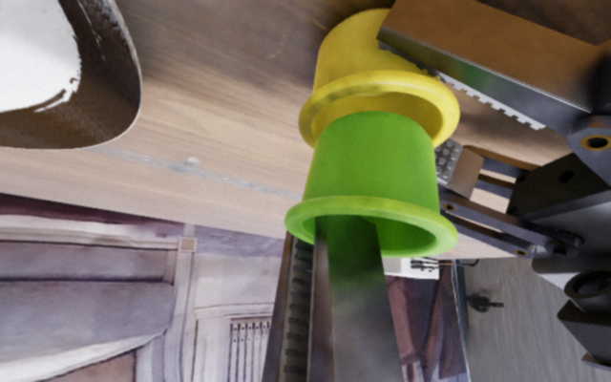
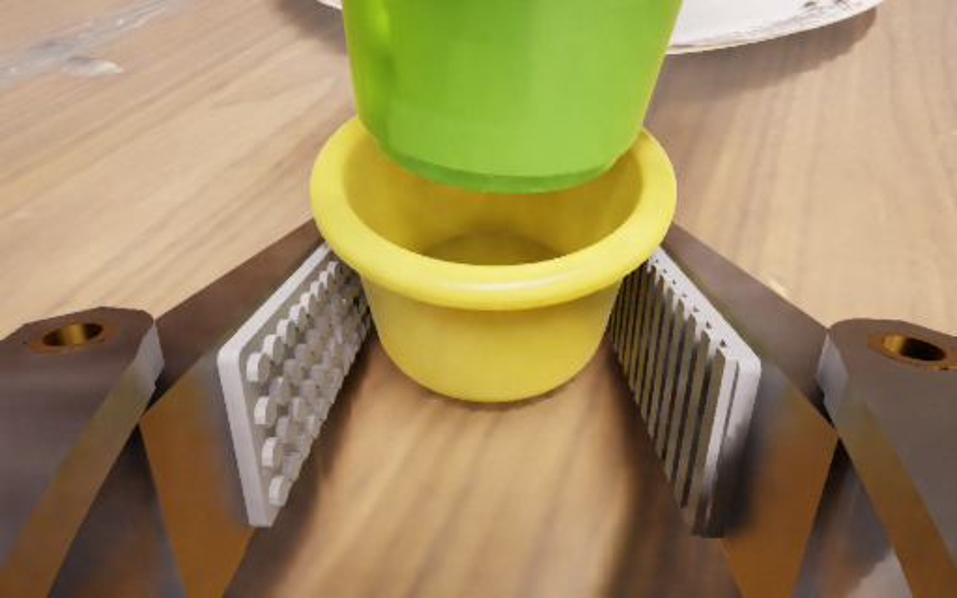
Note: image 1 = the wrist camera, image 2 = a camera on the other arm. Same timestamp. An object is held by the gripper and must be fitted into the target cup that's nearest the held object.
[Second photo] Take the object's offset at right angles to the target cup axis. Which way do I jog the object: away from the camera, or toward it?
toward
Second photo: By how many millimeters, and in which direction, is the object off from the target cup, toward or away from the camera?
1 mm away from the camera
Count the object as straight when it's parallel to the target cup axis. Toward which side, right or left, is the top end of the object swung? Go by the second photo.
right
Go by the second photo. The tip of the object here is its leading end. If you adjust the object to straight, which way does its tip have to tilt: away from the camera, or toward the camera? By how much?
Away from the camera, 6 degrees
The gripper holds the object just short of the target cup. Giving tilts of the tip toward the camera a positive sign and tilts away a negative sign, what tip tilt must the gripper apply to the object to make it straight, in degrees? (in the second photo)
-6°
